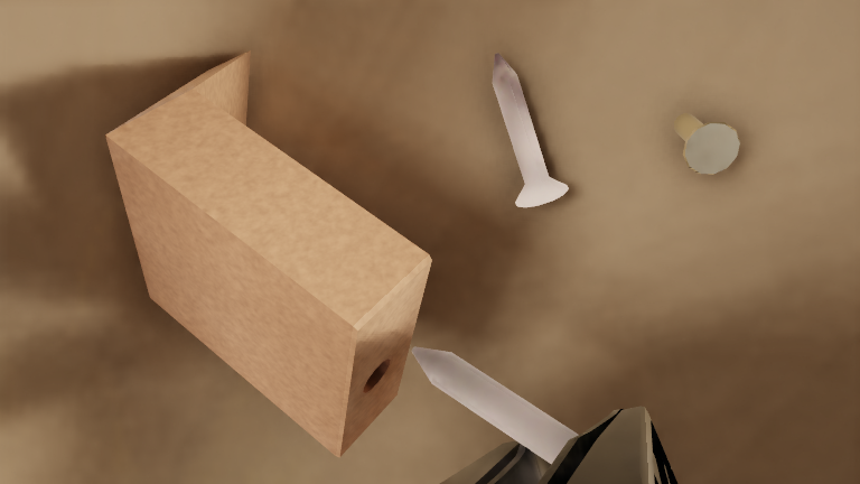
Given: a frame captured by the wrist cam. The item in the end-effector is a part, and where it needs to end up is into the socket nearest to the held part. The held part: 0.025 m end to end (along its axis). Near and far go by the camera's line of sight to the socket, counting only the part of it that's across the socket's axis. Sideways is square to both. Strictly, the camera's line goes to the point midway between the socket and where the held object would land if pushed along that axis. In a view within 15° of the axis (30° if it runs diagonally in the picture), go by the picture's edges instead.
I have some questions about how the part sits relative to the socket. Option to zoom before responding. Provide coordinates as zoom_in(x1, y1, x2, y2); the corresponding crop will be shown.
zoom_in(320, 174, 630, 484)
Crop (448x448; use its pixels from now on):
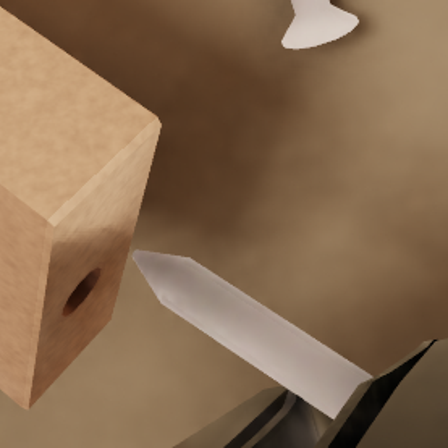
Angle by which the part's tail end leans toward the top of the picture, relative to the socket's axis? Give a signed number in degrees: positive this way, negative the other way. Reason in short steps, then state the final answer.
Leading end at (134, 253)
10 mm back along its center line: (237, 321)
If it were straight, that would be at (233, 328)
The difference has a component of 7.7 px toward the top of the picture
At about 12.9 px/mm, that's 7.7 / 12.9 = 0.6 mm
Its tail end leans asin(0.6 / 10) = 3° that way, so its leading end points toward the bottom of the picture
=> 3
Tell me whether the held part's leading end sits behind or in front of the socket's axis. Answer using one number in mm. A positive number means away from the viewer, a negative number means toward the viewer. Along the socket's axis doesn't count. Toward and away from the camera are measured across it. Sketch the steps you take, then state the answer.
Leading end at (134, 253), socket at (81, 292)
Gap along the axis ≈ 2.3 mm
Pushed straight in, it lands at (112, 236)
Its miss has a component of 8.7 px toward the viewer
Scale that way ≈ 2.94 px/mm
Offset = 8.7 / 2.94 = 3.0 mm
=> -3.0
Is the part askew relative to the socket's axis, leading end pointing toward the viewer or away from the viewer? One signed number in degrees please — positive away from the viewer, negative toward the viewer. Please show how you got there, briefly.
If it were straight, the part would be seen about 77° from end-on
It's seen about 74° from end-on
Its tail end leans 77 - 74 = 3° toward the viewer, so its leading end points away from the viewer
=> 3
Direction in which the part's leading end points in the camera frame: [-0.81, -0.48, 0.34]
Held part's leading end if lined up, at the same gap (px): (102, 308)
